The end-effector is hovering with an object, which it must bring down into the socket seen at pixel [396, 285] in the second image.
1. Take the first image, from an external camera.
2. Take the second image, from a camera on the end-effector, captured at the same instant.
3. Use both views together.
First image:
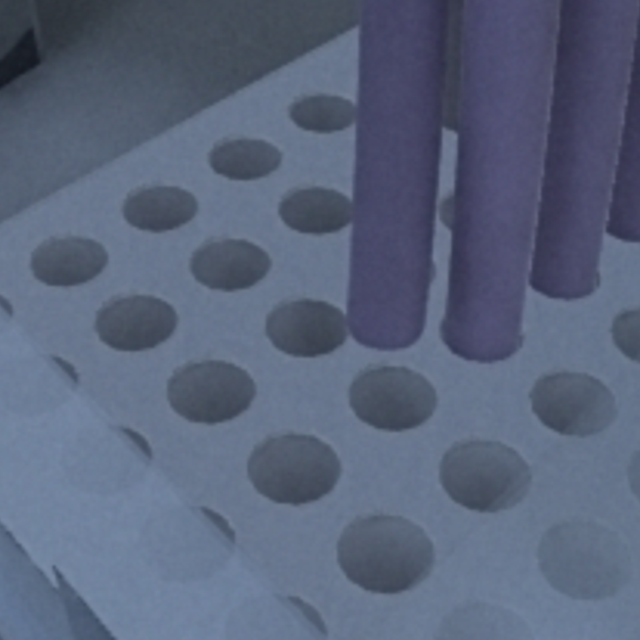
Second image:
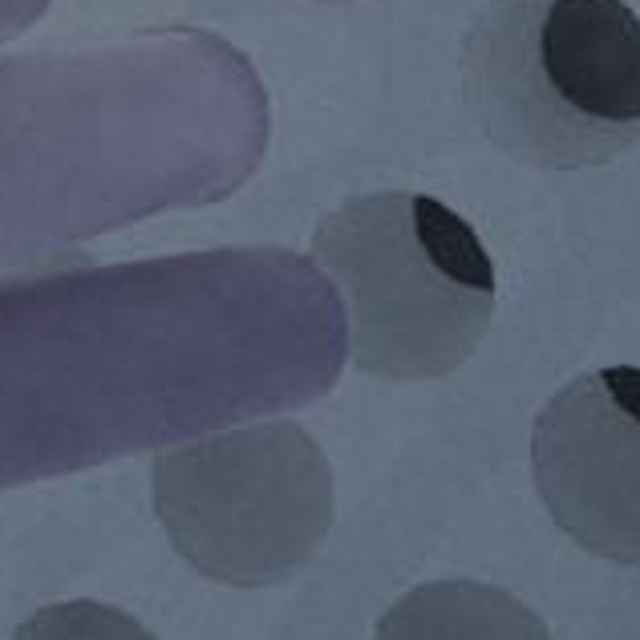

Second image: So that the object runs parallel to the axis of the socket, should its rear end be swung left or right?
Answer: Right

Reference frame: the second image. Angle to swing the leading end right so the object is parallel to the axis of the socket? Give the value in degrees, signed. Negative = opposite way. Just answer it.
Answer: -15

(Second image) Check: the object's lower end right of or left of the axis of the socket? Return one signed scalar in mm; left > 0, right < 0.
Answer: 5.4

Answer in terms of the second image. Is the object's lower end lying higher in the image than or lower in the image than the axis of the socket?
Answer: Lower

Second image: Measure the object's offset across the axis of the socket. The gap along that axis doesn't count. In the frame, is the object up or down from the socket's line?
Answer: It's down from the line in the frame.

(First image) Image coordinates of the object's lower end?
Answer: (384, 333)

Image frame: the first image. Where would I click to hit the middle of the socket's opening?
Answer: (393, 395)

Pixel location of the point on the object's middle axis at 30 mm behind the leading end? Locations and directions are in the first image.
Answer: (402, 64)

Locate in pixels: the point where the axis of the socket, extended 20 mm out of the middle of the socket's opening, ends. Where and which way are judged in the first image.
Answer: (399, 255)

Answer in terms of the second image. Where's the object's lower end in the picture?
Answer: (280, 326)

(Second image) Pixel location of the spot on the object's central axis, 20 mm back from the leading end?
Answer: (91, 365)

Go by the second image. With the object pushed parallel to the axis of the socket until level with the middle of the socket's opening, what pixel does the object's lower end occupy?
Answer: (291, 318)

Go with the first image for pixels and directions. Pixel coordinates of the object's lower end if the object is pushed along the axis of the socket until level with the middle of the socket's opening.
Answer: (383, 354)

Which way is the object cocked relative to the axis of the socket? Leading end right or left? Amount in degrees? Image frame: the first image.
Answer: Left, 2°

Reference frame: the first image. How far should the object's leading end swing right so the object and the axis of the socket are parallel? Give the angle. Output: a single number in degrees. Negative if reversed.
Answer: 2
